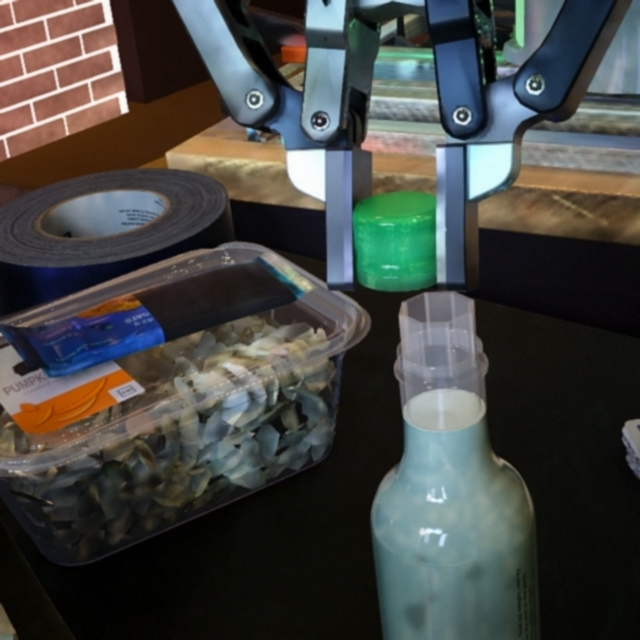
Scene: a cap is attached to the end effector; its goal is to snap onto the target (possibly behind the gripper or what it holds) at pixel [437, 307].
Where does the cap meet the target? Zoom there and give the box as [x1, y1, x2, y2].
[320, 170, 550, 400]
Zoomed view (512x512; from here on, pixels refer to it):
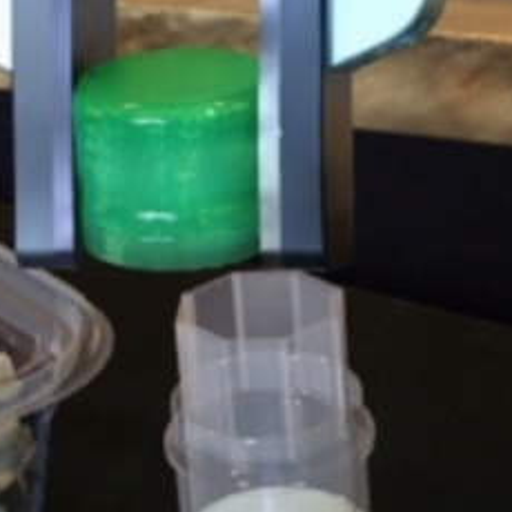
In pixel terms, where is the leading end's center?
[184, 232]
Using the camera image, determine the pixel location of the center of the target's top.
[260, 306]
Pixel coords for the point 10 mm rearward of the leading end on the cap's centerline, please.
[179, 154]
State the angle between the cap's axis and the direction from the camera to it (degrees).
69.0
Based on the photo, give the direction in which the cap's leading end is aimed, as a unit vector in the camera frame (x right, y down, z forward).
[0.09, 0.92, 0.39]
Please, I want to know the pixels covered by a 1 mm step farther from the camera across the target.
3.7
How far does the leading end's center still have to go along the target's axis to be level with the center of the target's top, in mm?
8 mm
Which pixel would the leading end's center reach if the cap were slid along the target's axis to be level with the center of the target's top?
[190, 290]
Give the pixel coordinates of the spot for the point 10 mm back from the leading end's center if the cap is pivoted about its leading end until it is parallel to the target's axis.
[177, 156]
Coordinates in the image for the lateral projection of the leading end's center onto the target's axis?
[256, 247]
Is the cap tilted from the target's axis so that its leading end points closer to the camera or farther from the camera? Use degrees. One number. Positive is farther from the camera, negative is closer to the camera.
-3.9
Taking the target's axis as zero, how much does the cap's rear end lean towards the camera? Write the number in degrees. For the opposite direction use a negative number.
-3.9
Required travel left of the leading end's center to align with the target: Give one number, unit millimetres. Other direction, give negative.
-8
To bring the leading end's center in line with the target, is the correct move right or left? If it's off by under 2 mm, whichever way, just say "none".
Right
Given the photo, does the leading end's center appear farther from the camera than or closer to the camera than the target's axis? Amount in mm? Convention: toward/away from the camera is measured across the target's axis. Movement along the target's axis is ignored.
6 mm farther
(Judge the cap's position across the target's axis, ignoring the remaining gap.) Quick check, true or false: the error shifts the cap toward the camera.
False
